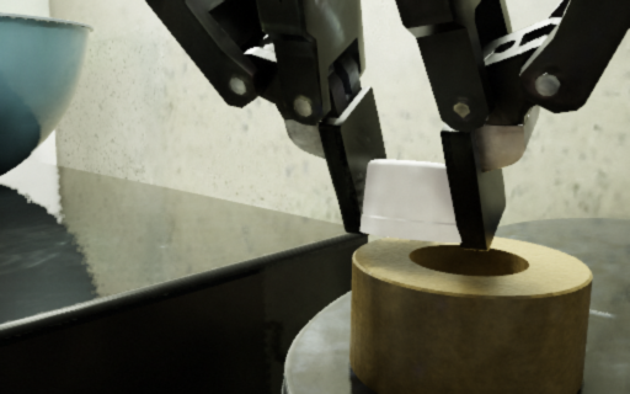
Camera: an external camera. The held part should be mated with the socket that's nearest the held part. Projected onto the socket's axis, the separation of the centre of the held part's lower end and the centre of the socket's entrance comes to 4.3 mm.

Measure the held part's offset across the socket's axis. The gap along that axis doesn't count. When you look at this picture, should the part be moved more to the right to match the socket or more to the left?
right
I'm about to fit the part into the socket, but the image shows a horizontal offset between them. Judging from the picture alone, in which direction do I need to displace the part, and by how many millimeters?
Right, 14.8 mm.
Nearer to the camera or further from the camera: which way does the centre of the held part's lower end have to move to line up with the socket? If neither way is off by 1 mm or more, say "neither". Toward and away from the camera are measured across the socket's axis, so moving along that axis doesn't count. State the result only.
Nearer
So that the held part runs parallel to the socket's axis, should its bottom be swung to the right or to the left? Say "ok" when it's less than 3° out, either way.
ok
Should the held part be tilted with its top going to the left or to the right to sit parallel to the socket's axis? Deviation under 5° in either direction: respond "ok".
ok
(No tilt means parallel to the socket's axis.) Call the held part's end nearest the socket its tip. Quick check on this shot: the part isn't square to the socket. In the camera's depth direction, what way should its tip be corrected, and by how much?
Away from the camera, 10°
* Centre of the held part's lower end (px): [413, 236]
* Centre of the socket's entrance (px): [467, 259]
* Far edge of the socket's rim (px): [466, 245]
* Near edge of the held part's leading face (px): [410, 239]
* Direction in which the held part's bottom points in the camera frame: [-0.09, 1.00, 0.01]
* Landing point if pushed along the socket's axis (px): [412, 251]
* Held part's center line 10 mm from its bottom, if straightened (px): [414, 200]
